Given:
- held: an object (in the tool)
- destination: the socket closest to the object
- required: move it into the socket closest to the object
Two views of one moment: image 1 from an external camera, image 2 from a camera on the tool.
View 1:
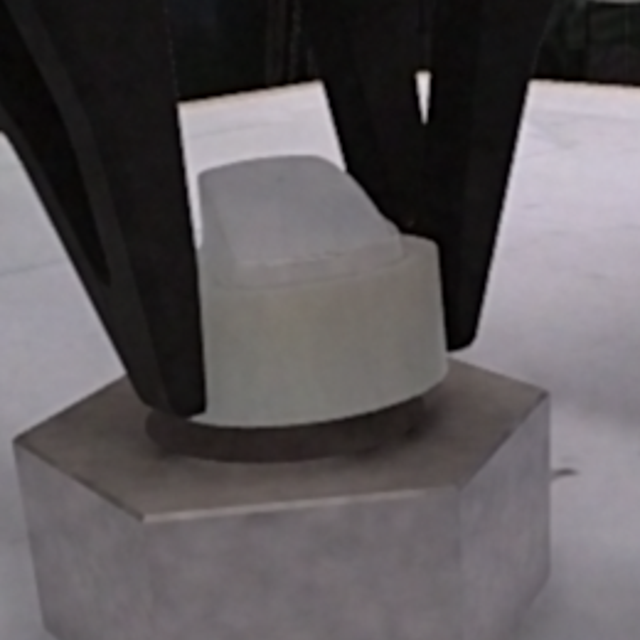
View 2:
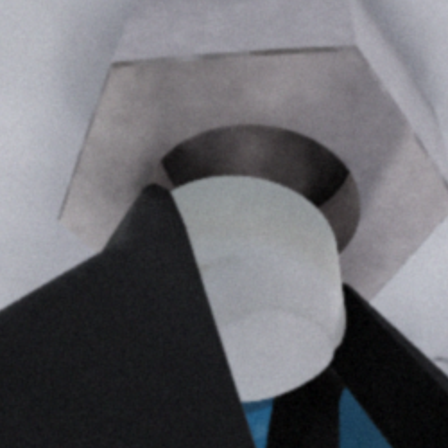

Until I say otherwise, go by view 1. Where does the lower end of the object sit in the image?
x=310, y=384
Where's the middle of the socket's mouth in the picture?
x=285, y=411
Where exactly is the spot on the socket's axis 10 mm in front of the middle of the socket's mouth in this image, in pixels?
x=278, y=330
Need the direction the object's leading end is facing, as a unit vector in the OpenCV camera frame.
[0.12, 0.92, 0.36]
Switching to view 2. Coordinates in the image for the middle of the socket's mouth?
x=252, y=212
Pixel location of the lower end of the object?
x=235, y=259
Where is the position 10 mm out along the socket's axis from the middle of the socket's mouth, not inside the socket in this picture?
x=249, y=260
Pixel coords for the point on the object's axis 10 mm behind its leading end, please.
x=232, y=306
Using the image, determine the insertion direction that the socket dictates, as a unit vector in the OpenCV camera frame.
[0.03, -0.72, 0.70]
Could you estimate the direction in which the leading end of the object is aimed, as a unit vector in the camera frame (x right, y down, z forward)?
[0.01, -0.65, 0.76]
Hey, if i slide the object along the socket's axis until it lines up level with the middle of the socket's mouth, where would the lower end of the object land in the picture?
x=237, y=237
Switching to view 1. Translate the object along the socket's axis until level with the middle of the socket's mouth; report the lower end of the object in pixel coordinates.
x=313, y=424
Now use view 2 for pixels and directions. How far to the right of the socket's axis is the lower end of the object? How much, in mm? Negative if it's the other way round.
-2
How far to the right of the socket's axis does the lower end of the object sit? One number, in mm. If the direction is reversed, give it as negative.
-2
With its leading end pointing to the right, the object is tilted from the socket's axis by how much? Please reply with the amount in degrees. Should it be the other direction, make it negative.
0
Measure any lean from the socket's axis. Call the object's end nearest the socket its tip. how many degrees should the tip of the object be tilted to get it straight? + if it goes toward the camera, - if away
+5°
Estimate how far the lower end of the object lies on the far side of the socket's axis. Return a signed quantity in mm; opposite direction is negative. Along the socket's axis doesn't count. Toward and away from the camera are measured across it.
6
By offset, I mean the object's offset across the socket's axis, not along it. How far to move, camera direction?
6 mm toward the camera.
